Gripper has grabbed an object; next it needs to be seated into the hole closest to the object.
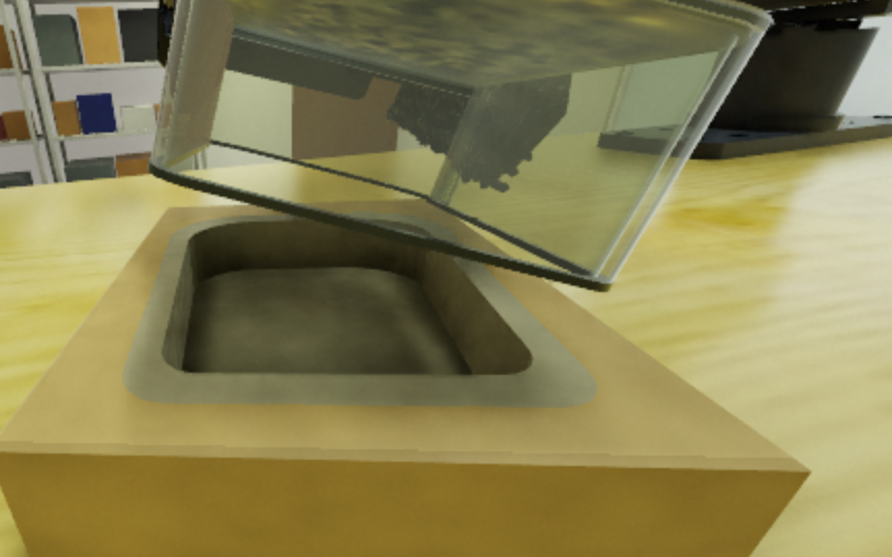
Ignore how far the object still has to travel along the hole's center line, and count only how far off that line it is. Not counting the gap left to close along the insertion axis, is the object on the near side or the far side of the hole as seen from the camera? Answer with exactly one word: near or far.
near
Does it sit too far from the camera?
No.
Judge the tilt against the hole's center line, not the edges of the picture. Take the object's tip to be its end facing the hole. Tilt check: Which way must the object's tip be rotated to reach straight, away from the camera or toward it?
The tip must be rotated 8° away from the camera.
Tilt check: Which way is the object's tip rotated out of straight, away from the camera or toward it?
The tip is rotated 8° toward the camera.
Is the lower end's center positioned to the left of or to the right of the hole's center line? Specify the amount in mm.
2.4 mm right
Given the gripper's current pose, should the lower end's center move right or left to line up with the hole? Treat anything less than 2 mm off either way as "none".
Left
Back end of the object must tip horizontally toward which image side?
Left
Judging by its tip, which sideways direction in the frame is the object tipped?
Left
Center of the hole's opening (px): (315, 269)
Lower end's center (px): (332, 187)
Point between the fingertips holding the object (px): (356, 109)
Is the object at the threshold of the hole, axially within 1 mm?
No
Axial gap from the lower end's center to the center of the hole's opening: 17.6 mm
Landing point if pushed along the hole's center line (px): (328, 284)
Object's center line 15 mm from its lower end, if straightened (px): (337, 87)
